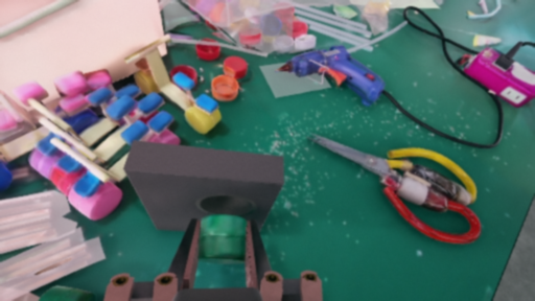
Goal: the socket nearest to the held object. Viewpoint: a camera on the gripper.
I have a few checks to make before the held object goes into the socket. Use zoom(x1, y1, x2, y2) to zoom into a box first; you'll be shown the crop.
zoom(140, 150, 260, 270)
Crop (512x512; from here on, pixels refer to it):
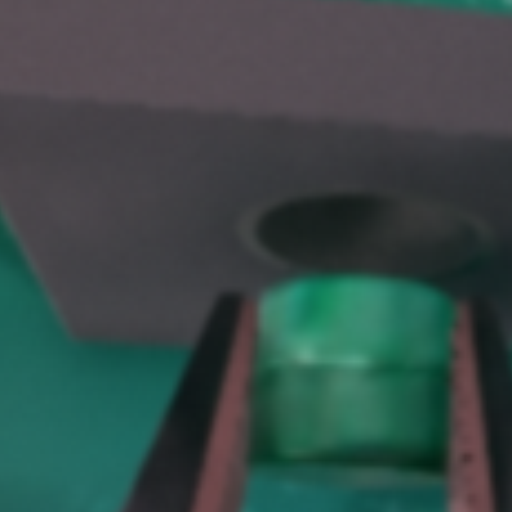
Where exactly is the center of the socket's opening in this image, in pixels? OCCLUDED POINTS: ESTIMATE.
(369, 240)
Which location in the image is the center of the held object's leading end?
(360, 299)
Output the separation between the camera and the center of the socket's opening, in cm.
19.7 cm
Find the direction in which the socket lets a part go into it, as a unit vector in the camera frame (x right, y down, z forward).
[0.02, -0.83, 0.55]
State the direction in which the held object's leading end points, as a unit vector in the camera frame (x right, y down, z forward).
[0.02, -0.87, 0.49]
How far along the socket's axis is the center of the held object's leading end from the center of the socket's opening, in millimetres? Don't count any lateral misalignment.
10 mm
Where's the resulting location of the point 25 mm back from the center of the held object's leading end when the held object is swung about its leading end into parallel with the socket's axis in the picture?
(343, 464)
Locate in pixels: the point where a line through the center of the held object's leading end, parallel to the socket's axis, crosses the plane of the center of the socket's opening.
(366, 240)
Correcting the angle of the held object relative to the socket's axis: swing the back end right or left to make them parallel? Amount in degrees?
0°
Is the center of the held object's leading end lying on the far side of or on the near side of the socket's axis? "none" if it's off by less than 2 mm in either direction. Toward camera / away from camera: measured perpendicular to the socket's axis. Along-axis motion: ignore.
none
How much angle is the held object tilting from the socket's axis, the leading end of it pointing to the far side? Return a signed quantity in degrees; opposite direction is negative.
-4
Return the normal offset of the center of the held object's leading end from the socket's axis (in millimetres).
0 mm
